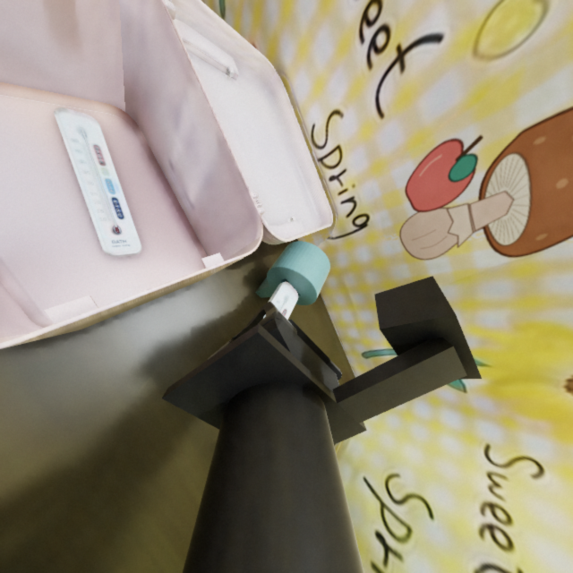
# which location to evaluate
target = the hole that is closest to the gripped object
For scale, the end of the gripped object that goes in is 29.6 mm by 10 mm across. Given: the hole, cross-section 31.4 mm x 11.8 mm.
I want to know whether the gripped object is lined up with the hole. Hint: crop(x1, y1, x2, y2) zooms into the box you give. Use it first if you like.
crop(230, 250, 330, 350)
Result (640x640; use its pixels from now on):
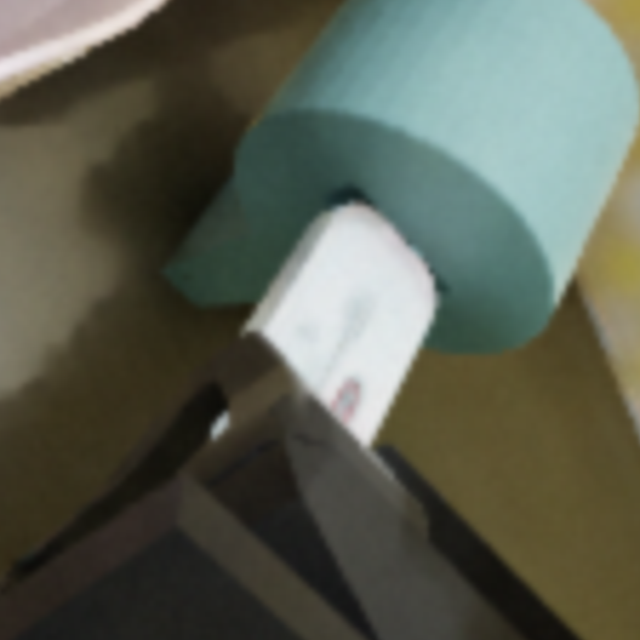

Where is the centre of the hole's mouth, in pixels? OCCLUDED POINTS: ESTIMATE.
[385, 244]

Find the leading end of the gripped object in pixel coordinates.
[387, 242]

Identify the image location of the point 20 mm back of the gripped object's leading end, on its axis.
[345, 316]

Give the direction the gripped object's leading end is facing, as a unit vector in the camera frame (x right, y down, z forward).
[0.40, -0.69, 0.60]

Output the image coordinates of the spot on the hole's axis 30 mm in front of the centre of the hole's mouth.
[315, 361]

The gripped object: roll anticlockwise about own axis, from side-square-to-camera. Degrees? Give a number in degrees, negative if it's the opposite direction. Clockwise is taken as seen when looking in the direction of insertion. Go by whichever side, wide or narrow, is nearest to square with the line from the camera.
-28
